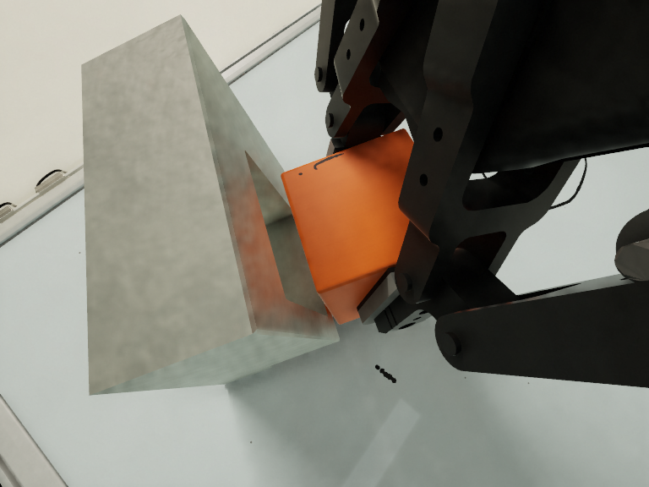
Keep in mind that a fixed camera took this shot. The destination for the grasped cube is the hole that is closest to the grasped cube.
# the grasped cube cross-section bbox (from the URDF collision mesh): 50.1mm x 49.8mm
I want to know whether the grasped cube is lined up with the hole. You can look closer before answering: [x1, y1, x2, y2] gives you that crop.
[90, 60, 440, 410]
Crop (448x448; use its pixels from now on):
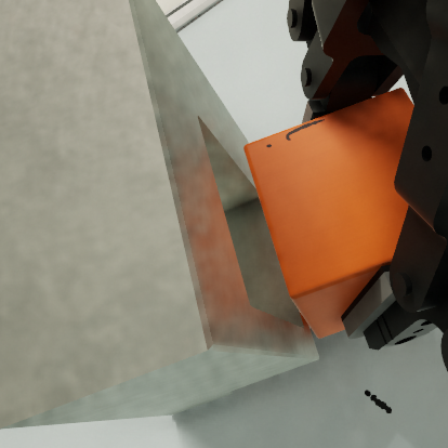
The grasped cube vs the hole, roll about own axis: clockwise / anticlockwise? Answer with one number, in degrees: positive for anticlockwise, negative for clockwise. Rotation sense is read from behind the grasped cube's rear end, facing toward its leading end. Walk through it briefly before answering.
Across its leading end, its midline runs from (263, 189) to (306, 323)
Matched to the hole, that would run from (261, 185) to (307, 325)
So it's rolled about 6° clockwise
Answer: -6
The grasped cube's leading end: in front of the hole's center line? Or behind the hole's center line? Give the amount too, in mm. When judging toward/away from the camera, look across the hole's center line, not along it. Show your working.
Leading end at (282, 250), hole at (257, 234)
Gap along the axis ≈ 2.8 mm
Pushed straight in, it lands at (274, 253)
Its miss has a component of 9.0 px away from the viewer
Scale that way ≈ 0.63 px/mm
Offset = 9.0 / 0.63 = 14.3 mm
Answer: Behind, 14.3 mm
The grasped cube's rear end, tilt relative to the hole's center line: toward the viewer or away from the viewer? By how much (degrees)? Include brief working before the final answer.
If it were straight, the grasped cube would be seen about 81° from end-on
It's seen about 86° from end-on
Its rear end leans 86 - 81 = 5° away from the viewer, so its leading end points toward the viewer
Answer: Away, 5°
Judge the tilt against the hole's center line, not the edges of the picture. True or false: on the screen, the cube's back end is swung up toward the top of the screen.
False
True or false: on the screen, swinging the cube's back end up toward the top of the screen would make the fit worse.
False
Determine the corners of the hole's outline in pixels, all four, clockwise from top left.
(196, 113), (261, 195), (304, 328), (250, 306)
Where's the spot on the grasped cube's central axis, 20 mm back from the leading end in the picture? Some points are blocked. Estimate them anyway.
(341, 229)
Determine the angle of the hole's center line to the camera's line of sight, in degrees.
78°
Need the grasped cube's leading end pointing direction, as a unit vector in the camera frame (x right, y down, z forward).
[-0.94, 0.34, 0.02]
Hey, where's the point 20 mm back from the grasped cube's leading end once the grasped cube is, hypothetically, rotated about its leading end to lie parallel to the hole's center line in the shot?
(341, 227)
